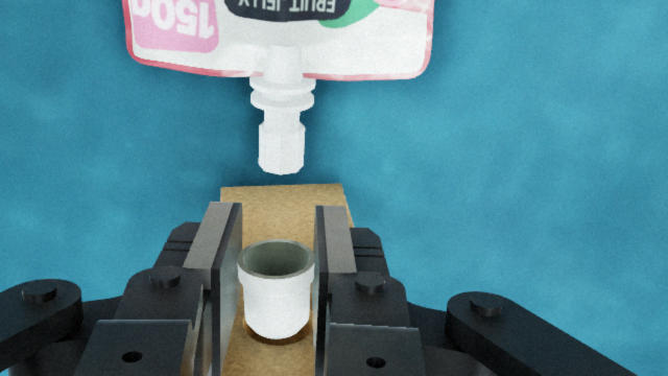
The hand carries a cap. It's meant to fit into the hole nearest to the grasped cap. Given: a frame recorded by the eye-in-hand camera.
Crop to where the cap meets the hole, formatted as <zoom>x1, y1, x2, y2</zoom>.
<zoom>160, 160, 350, 350</zoom>
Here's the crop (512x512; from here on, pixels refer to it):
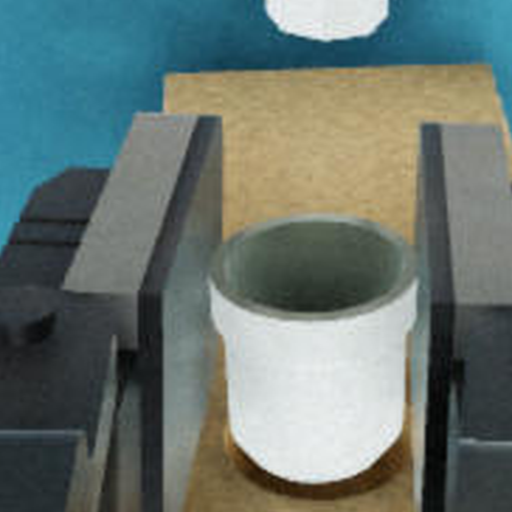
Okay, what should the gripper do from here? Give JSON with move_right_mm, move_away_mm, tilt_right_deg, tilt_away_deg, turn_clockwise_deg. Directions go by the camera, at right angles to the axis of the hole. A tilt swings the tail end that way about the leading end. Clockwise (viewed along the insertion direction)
{"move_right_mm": 0.4, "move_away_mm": 2.3, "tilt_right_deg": 0, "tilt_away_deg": -4, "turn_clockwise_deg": 0}
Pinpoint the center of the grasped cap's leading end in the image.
[317, 438]
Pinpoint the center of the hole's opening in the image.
[322, 432]
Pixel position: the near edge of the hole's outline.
[322, 500]
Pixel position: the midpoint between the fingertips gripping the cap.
[314, 261]
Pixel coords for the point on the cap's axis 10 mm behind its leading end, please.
[316, 336]
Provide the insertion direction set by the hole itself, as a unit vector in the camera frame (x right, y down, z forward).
[-0.04, 0.87, 0.49]
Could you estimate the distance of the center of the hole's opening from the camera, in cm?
16.7 cm
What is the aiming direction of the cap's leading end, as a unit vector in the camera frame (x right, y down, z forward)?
[-0.03, 0.90, 0.42]
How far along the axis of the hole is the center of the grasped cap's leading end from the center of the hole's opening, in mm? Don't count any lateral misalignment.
1 mm
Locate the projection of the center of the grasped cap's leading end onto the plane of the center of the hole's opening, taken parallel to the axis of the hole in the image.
[317, 450]
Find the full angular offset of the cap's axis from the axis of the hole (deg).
4
